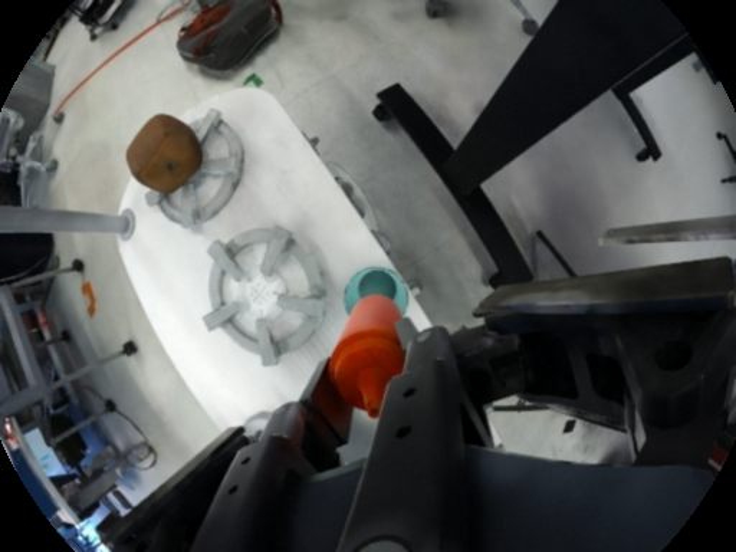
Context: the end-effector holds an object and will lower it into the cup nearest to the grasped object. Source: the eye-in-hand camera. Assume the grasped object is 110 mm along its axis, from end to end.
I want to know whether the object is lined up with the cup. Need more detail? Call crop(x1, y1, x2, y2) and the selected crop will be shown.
crop(240, 210, 450, 420)
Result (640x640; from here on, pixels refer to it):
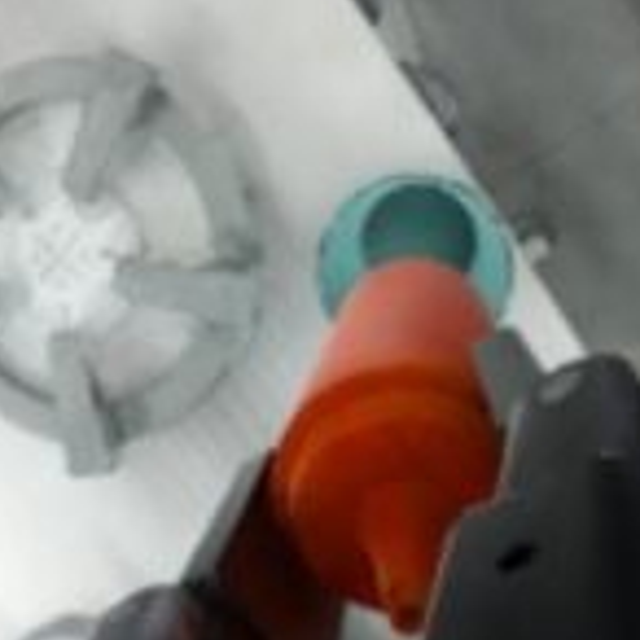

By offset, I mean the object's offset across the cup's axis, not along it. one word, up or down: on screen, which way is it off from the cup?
down

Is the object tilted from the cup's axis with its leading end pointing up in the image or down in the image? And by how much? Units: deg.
Up, 1°

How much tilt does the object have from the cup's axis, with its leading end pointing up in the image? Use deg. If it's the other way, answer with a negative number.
1
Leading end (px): [414, 333]
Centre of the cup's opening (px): [414, 273]
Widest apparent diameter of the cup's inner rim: 189 px
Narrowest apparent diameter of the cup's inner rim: 185 px
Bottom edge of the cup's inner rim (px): [414, 366]
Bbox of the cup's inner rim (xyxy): [320, 179, 509, 365]
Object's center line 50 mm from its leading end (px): [411, 408]
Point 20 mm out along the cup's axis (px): [412, 288]

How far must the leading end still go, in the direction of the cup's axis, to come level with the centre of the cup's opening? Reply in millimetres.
Can't tell exactly when looking along the axis: about 10 to 31 mm. A look from the side would help.
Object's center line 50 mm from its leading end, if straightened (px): [408, 402]
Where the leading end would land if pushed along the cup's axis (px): [416, 319]
